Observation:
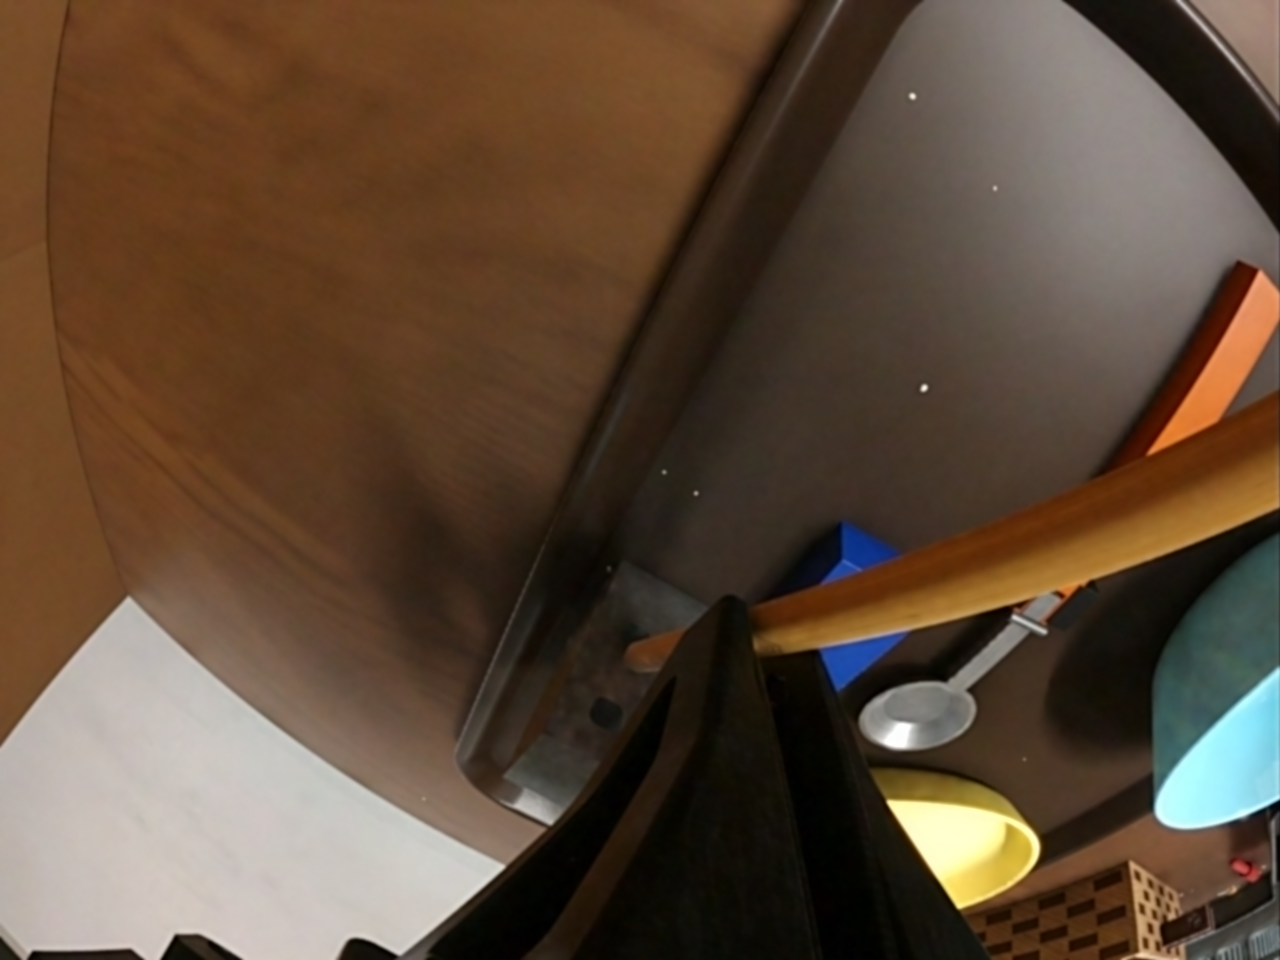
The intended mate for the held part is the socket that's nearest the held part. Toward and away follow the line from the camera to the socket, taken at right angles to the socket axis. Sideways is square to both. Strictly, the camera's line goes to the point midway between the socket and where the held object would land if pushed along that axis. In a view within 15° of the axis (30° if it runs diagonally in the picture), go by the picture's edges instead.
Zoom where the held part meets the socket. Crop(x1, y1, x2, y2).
crop(570, 600, 740, 770)
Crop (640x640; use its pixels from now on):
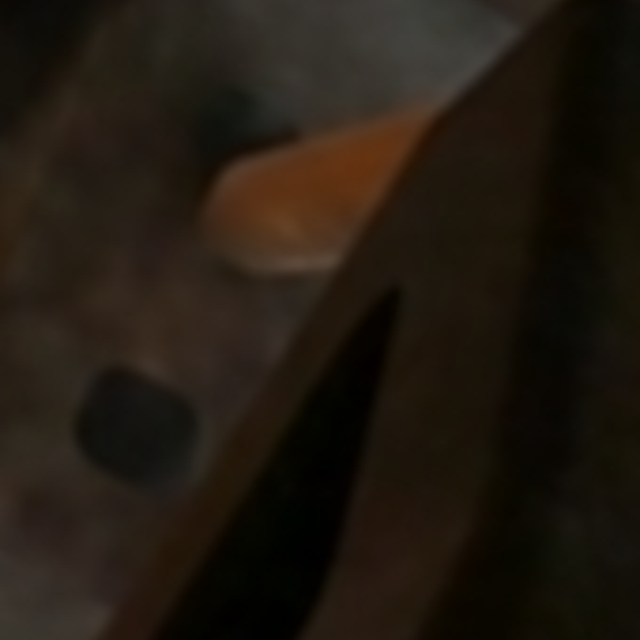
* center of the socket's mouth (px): (247, 139)
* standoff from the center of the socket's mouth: 2.2 mm
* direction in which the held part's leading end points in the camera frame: [-0.29, 0.35, 0.89]
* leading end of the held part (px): (250, 217)
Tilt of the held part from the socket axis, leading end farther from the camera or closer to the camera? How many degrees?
farther, 25°
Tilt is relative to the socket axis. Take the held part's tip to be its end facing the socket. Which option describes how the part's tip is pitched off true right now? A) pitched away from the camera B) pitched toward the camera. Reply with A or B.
A
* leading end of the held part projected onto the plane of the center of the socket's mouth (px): (236, 232)
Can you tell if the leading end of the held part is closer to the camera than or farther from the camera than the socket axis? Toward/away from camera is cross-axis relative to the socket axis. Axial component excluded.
closer
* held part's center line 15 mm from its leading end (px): (321, 204)
